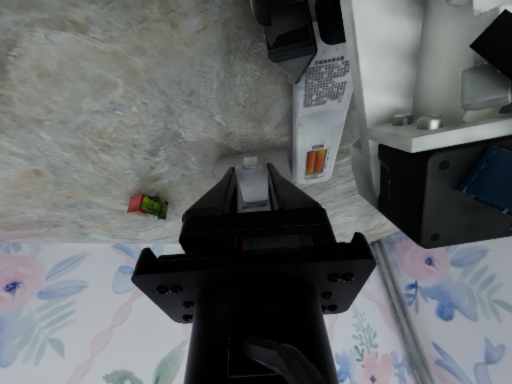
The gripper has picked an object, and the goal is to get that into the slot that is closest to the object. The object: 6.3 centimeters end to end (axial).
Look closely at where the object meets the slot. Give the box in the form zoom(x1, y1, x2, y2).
zoom(200, 130, 300, 230)
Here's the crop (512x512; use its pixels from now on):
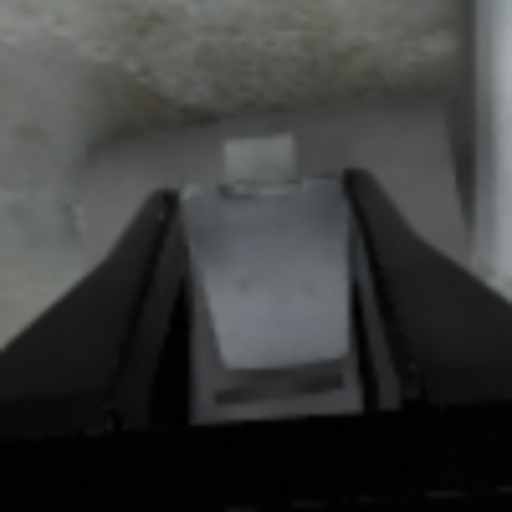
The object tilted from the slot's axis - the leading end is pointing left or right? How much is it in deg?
left, 5°
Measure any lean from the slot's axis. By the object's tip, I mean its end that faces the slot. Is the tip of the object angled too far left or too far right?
Too far left
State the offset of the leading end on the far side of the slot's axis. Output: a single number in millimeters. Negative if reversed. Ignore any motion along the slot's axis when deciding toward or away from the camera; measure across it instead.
4
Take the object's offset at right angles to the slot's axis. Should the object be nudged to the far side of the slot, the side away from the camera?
No
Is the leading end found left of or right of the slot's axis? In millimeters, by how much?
right, 3 mm
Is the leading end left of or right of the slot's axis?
right
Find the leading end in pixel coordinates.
(286, 361)
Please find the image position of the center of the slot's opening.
(278, 389)
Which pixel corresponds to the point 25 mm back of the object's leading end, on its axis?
(277, 299)
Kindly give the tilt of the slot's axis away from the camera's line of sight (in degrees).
27°
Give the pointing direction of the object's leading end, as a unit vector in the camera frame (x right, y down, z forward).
[0.06, 0.48, 0.87]
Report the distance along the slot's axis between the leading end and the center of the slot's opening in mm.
2 mm
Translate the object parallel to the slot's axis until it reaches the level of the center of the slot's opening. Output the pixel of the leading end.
(288, 367)
